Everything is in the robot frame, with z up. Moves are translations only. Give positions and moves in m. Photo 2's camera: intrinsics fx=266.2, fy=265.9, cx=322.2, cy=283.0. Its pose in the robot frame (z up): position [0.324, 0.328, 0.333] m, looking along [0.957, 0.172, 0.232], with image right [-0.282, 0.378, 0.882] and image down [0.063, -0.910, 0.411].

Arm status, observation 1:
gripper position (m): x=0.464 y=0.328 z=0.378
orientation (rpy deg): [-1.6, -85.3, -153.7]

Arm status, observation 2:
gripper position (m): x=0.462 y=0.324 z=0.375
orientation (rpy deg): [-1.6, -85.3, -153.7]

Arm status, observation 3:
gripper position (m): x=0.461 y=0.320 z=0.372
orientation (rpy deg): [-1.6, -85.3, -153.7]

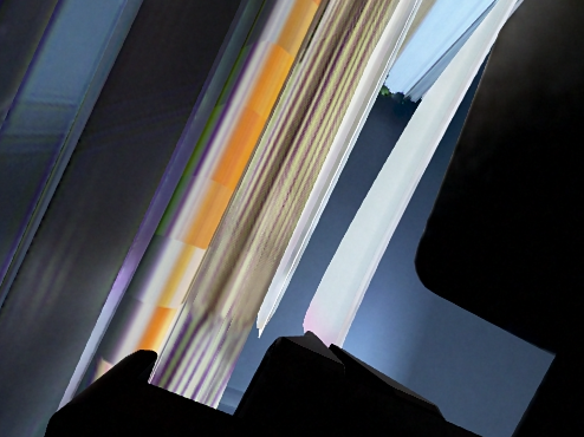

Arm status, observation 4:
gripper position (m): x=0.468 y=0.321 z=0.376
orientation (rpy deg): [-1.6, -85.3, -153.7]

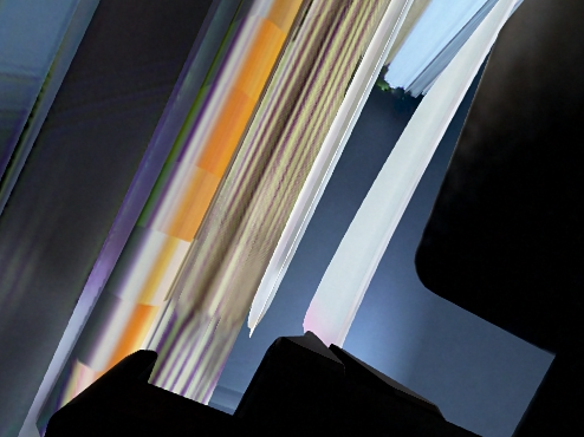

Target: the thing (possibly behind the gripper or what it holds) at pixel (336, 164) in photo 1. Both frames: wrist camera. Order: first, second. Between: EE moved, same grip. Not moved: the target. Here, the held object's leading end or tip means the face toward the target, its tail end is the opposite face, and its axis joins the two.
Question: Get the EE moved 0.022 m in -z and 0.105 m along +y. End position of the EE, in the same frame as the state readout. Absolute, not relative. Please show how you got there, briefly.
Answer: Now at x=0.468 y=0.321 z=0.376
Move by x=0.000 y=0.105 z=-0.022
x: 0.468 + 0.000 = 0.468
y: 0.321 + 0.105 = 0.426
z: 0.376 - 0.022 = 0.354
Final answer: x=0.468 y=0.426 z=0.354
